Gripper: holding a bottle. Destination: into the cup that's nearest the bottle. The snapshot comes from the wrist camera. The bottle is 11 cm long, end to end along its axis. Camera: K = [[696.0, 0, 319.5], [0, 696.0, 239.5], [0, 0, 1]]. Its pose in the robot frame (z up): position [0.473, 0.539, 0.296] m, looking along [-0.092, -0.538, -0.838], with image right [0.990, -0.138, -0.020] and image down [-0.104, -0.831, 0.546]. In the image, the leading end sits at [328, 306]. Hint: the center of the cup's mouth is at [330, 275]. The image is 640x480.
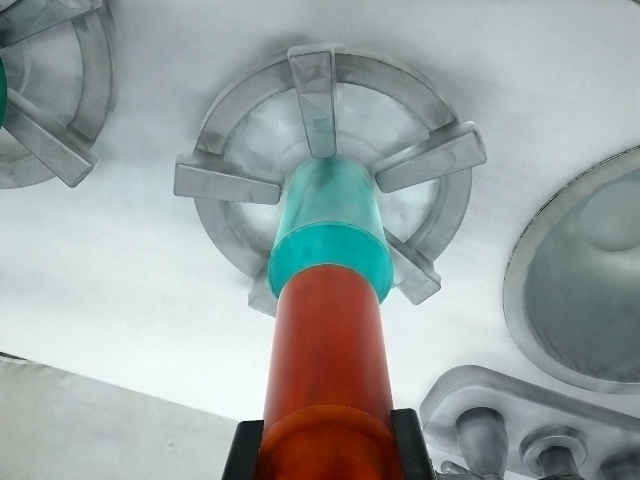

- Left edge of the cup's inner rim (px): [270, 274]
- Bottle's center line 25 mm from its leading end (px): [326, 347]
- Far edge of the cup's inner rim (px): [329, 322]
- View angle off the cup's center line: 36.0 deg
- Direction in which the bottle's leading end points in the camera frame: [0.03, -0.44, 0.90]
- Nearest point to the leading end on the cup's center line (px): [329, 319]
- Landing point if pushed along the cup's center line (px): [329, 262]
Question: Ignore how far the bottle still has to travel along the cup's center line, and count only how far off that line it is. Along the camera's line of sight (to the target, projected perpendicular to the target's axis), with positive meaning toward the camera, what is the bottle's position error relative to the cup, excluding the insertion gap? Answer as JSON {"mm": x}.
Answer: {"mm": 6.0}
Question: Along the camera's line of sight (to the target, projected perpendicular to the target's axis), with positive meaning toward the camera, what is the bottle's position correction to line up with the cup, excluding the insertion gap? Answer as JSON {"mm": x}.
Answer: {"mm": -6.0}
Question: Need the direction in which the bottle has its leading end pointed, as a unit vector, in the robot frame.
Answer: [-0.01, -0.13, -0.99]
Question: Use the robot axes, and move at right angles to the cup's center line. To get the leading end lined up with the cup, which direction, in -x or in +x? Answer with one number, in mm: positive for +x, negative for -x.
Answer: -0.3
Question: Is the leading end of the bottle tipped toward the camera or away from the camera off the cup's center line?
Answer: Away
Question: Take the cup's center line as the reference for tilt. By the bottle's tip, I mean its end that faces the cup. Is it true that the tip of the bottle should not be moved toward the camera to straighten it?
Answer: No
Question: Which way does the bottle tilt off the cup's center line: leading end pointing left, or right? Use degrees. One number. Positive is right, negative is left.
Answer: +0.6
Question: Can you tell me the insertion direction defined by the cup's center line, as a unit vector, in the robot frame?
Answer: [0.00, 0.00, -1.00]
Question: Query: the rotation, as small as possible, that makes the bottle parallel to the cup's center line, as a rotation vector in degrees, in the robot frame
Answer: [7, 0, 0]
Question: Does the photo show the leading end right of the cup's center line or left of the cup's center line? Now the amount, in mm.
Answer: Left, 0.5 mm
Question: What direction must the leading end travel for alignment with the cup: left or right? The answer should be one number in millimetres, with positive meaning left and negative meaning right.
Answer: -0.5
